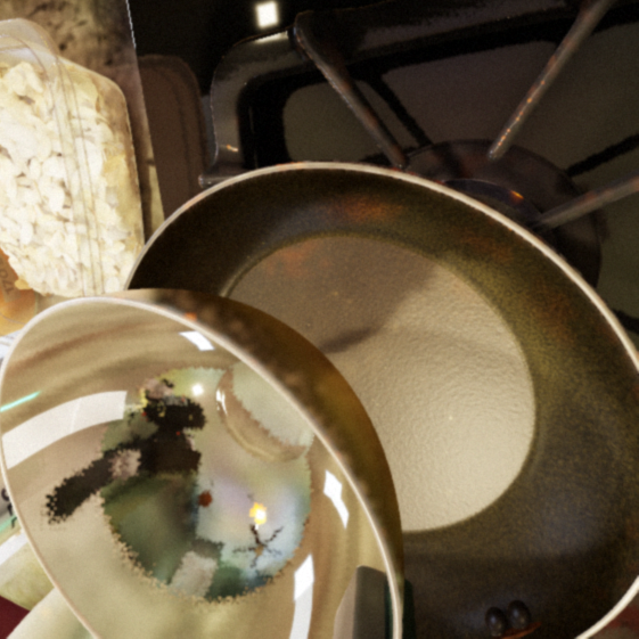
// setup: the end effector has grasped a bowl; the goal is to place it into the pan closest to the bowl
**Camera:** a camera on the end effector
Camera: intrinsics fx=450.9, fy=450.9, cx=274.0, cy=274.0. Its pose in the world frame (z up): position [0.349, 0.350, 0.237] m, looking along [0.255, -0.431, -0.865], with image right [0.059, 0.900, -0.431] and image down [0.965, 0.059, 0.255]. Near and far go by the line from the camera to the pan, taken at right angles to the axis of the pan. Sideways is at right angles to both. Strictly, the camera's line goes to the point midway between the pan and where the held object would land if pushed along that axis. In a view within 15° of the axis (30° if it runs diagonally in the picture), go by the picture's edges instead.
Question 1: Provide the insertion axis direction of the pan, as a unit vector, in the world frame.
[0.00, 0.00, -1.00]
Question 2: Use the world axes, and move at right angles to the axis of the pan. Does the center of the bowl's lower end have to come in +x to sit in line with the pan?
yes
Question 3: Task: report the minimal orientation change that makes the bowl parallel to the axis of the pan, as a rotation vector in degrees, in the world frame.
[-1, 0, 0]
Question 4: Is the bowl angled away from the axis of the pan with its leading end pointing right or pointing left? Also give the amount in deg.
right, 1°
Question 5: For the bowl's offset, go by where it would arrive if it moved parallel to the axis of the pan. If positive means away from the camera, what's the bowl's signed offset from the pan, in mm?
-2.2 mm
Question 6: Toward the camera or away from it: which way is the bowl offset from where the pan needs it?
Toward
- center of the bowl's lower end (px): [263, 411]
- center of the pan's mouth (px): [322, 440]
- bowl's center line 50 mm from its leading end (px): [175, 507]
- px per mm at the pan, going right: 2.8
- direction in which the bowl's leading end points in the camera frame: [0.45, -0.25, 0.86]
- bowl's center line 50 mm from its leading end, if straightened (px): [178, 509]
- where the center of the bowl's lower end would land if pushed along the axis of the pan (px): [275, 397]
